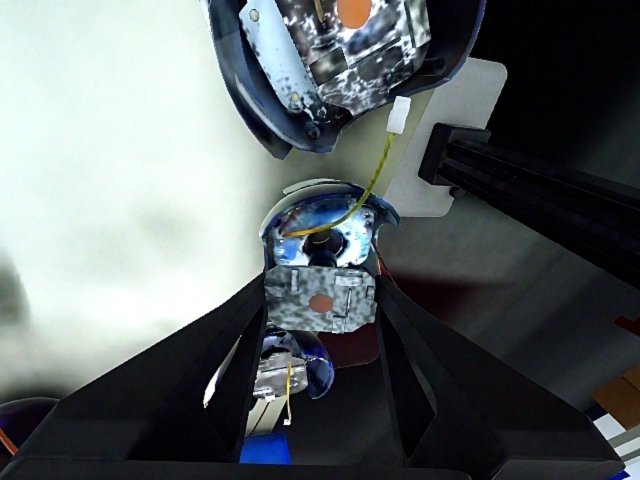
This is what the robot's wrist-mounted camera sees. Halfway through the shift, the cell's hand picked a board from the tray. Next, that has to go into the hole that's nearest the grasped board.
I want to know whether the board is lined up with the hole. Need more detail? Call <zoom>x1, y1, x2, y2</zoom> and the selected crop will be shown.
<zoom>260, 210, 400, 350</zoom>
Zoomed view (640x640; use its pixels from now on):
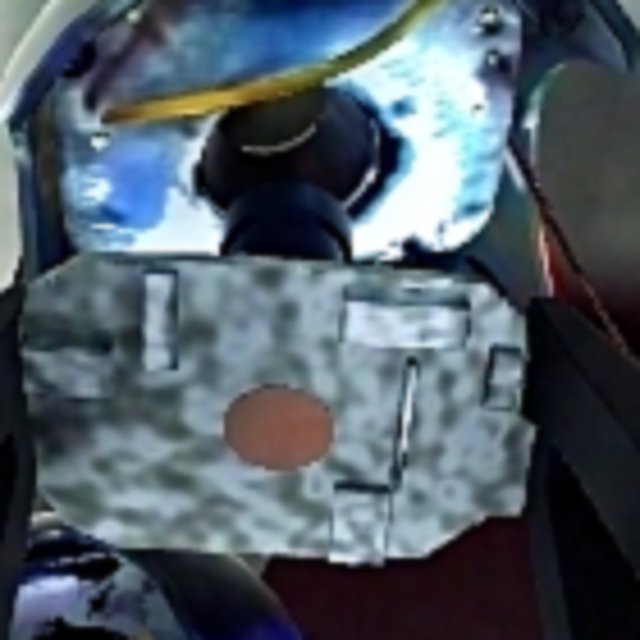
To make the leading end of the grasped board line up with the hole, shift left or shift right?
right
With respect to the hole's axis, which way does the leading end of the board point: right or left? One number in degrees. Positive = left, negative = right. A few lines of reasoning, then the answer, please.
Leading end at [287, 232]
30 mm back along its center line: [279, 404]
If it were straight, that would be at [344, 414]
The difference has a component of 58.1 px left
At about 9.87 px/mm, that's 58.1 / 9.87 = 5.9 mm
Its tail end leans asin(5.9 / 30) = 11° that way, so its leading end points right
Answer: -11
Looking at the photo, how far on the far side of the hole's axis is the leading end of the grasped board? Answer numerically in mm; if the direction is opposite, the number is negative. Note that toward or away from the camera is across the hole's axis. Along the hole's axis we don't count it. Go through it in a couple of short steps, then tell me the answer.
Leading end at [287, 232], hole at [290, 161]
Gap along the axis ≈ 10.7 mm
Pushed straight in, it lands at [271, 182]
Its miss has a component of 13.9 px farther from the camera
Scale that way ≈ 6.08 px/mm
Offset = 13.9 / 6.08 = 2.3 mm
Answer: 2.3
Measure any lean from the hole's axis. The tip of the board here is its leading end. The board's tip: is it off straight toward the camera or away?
Away, by 7°.
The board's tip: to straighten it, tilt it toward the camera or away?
Toward, by 7°.
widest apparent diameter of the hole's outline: 183 px
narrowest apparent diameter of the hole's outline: 146 px
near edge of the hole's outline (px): [266, 87]
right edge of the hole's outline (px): [377, 132]
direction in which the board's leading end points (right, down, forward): [0.03, -0.50, 0.86]
